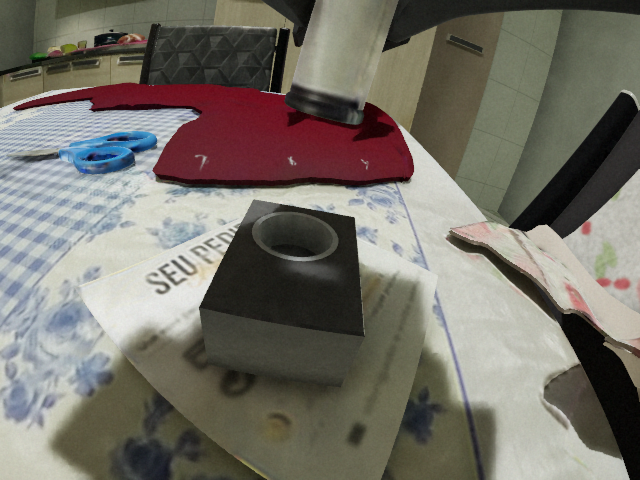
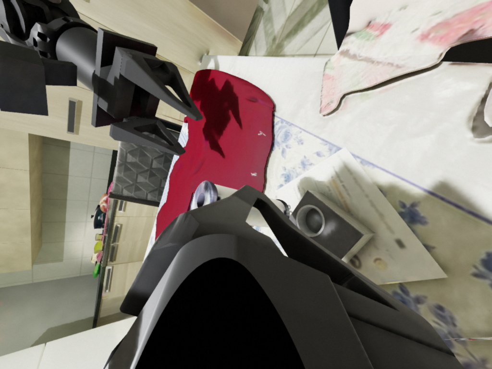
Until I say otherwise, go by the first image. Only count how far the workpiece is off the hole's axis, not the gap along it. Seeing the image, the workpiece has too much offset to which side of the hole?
The right

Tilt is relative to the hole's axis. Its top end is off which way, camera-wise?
Away from the camera.

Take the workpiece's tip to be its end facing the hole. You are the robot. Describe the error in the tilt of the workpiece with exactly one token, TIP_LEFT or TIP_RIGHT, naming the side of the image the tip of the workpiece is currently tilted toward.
TIP_LEFT

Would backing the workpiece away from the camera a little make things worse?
Yes
